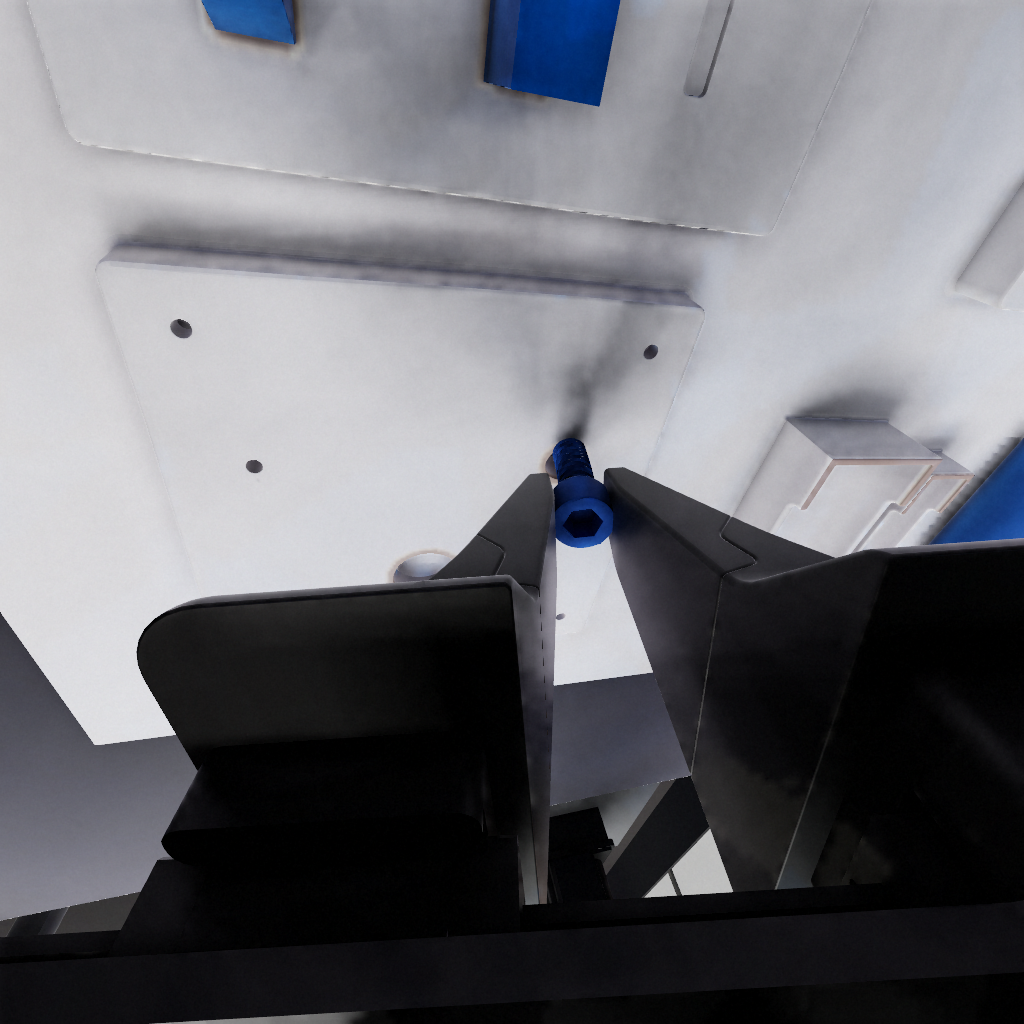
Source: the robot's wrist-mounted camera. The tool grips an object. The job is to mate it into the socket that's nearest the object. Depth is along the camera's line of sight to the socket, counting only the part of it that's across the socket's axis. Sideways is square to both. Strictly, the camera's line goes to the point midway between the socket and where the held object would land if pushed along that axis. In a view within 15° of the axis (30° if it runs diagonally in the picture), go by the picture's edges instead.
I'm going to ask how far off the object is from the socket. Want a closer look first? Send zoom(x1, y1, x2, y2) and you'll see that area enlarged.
zoom(500, 380, 700, 580)
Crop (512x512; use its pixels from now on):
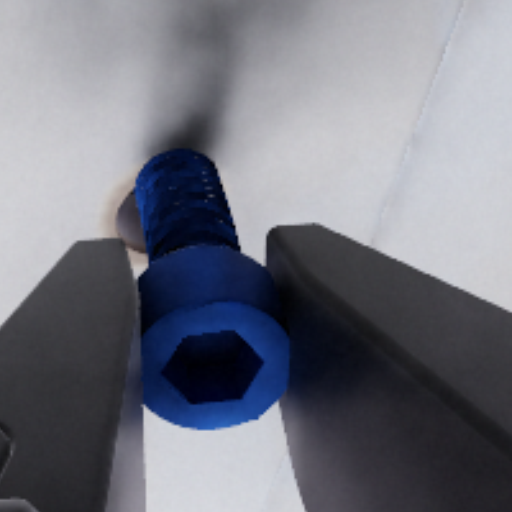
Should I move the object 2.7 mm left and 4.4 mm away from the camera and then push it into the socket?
Not yet. Swing the object's back end 8.6° right and 11.1° away from the camera, pivoting on its leading end. Then make that move, and guide it straight in.
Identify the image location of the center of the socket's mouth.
[161, 215]
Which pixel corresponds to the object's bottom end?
[177, 183]
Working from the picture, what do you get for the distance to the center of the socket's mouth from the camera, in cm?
13.1 cm
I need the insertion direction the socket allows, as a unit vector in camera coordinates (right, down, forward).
[-0.23, -0.65, 0.72]
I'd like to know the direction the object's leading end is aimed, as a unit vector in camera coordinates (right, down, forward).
[-0.01, -0.59, 0.81]
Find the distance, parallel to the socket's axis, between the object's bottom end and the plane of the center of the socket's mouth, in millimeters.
2.2 mm
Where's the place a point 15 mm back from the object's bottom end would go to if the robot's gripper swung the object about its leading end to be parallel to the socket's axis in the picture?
[231, 285]
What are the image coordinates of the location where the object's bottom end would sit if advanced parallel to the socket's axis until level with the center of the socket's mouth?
[170, 170]
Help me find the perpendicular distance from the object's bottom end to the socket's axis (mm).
5.1
